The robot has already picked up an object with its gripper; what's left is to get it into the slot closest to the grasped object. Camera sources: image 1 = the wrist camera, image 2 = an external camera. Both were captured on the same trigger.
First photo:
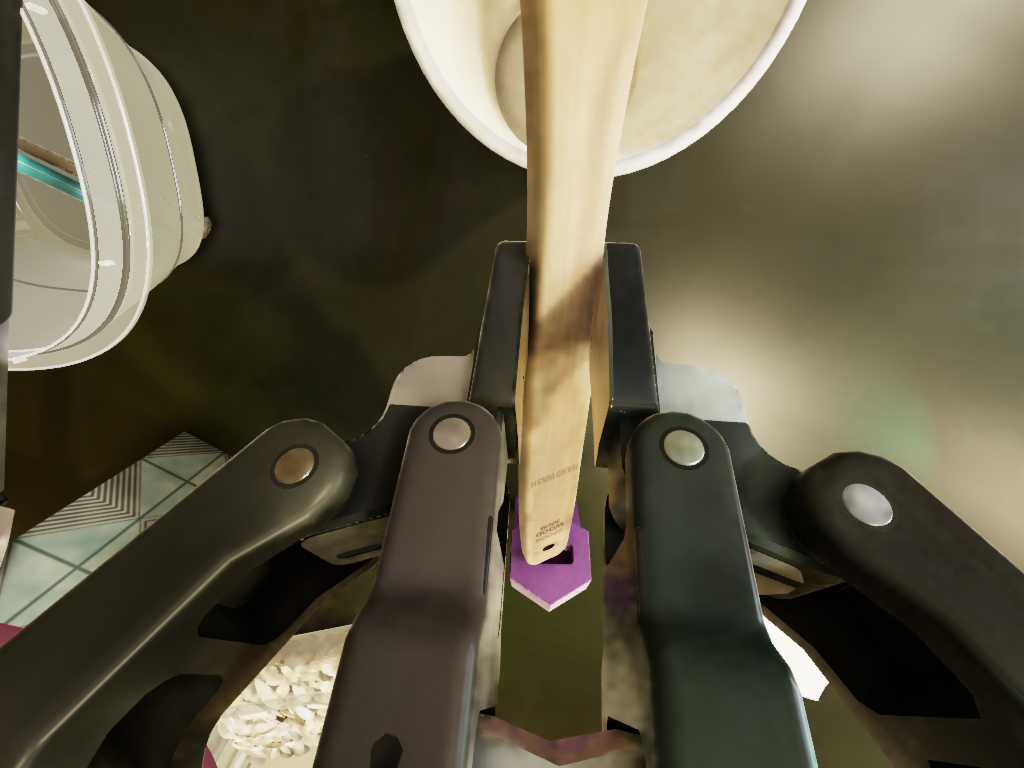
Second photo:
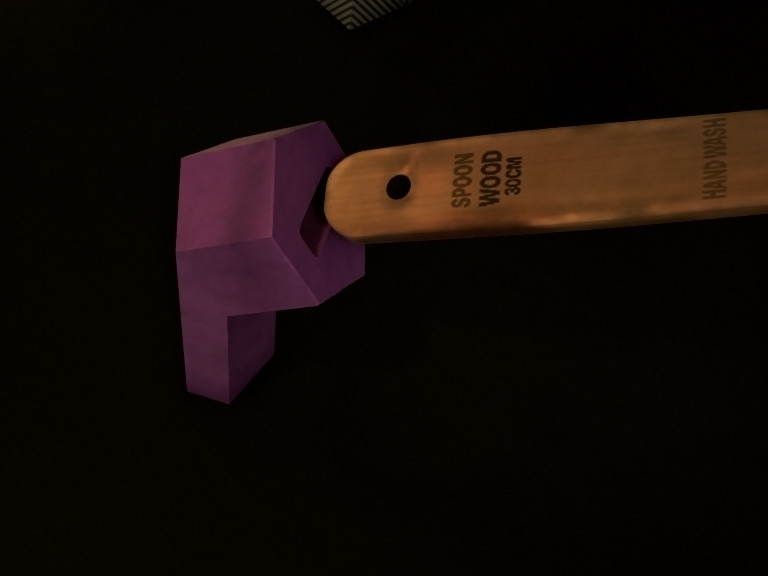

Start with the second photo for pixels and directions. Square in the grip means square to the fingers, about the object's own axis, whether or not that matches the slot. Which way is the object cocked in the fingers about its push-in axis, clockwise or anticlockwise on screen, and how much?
anticlockwise, 28.5°

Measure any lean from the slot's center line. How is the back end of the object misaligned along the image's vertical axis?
Tilted down

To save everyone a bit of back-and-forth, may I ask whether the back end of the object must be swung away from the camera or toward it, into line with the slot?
Toward

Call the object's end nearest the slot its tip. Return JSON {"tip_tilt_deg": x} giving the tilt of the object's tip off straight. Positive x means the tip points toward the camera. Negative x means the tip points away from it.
{"tip_tilt_deg": 2.3}

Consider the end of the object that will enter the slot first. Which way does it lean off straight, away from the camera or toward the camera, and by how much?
Toward the camera, 2.3°

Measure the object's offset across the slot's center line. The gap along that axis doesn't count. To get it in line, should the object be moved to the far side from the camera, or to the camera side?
To the camera side, 2 mm.

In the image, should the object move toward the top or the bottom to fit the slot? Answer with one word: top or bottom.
bottom

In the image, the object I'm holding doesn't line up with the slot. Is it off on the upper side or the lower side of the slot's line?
upper

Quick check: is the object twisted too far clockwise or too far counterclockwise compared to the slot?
counterclockwise

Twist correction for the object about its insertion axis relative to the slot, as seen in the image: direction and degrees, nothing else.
clockwise 25.3°
